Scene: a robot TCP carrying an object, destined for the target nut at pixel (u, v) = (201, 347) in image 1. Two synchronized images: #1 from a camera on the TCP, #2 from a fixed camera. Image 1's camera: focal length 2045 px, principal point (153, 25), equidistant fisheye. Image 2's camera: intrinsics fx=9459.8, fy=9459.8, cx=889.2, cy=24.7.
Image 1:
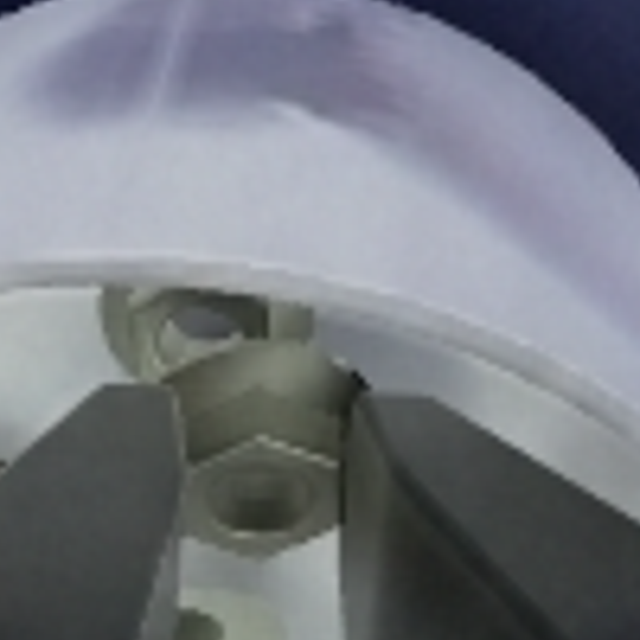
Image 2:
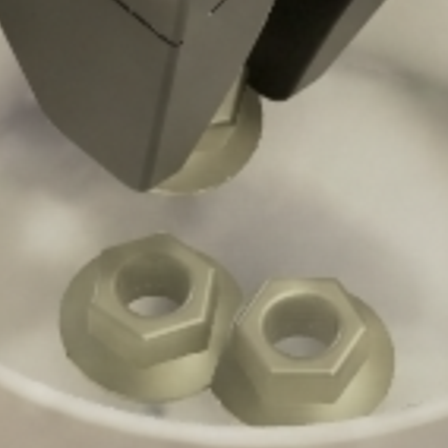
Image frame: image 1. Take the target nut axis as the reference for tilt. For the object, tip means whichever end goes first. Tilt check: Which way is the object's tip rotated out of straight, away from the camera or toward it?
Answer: The tip is rotated 12.2° toward the camera.

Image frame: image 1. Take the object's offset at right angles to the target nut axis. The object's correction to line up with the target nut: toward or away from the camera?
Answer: Away

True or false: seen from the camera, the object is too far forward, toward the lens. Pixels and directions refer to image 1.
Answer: True

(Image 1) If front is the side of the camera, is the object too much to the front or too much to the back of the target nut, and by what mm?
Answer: Too much to the front, 3.6 mm.

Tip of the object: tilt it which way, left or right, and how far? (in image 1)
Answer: 7.2° to the right

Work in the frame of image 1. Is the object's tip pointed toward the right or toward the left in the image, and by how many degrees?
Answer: Toward the left, 7.2°

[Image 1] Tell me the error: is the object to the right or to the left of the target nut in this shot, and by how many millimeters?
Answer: To the right, 3.9 millimeters

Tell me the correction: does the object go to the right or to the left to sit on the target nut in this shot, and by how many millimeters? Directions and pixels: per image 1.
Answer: To the left, 3.9 millimeters
